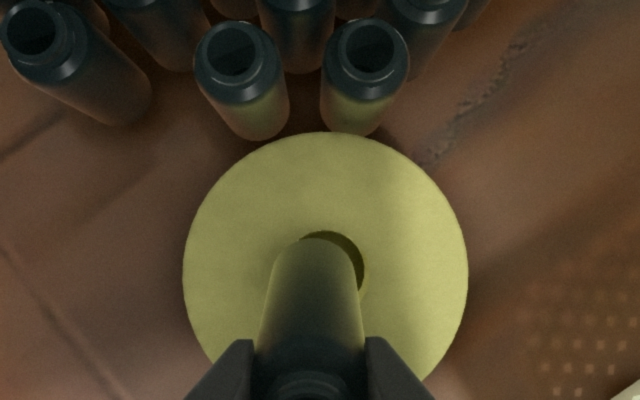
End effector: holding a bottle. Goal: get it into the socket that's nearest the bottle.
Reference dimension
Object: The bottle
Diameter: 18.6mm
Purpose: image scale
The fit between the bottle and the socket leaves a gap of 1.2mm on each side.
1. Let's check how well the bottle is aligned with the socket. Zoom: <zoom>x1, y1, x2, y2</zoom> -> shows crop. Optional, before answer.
<zoom>190, 150, 440, 400</zoom>
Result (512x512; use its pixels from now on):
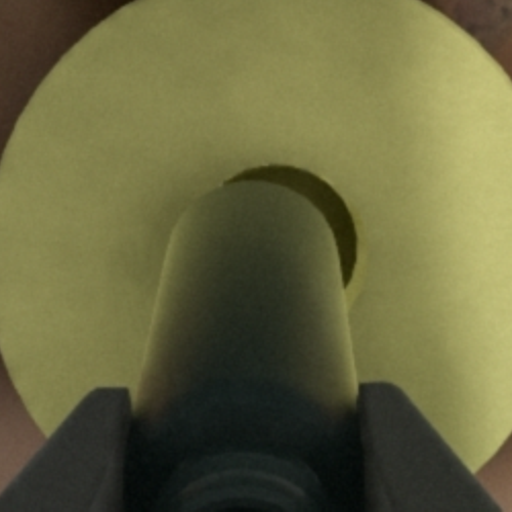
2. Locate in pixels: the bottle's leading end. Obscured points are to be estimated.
(252, 261)
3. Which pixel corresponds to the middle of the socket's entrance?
(277, 254)
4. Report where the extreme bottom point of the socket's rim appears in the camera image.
(277, 345)
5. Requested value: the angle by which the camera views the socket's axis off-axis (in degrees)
3°
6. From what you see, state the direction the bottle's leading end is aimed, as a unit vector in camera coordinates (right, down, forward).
[0.00, -0.22, 0.98]
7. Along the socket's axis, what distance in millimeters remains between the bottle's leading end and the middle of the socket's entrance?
Unclear from nearly end-on: about 3 to 21 mm. A look from the side would settle it.
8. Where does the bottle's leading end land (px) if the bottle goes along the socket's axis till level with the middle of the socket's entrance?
(252, 254)
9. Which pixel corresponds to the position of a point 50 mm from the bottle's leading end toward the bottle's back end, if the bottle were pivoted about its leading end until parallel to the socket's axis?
(252, 302)
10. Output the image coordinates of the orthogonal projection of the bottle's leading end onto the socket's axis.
(279, 260)
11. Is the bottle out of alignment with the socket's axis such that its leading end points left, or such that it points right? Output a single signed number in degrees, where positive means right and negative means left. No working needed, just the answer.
+1
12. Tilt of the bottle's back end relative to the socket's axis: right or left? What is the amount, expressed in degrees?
left, 1°
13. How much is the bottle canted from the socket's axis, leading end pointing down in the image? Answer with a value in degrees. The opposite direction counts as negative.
-15
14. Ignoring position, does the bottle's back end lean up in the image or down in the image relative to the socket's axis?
down
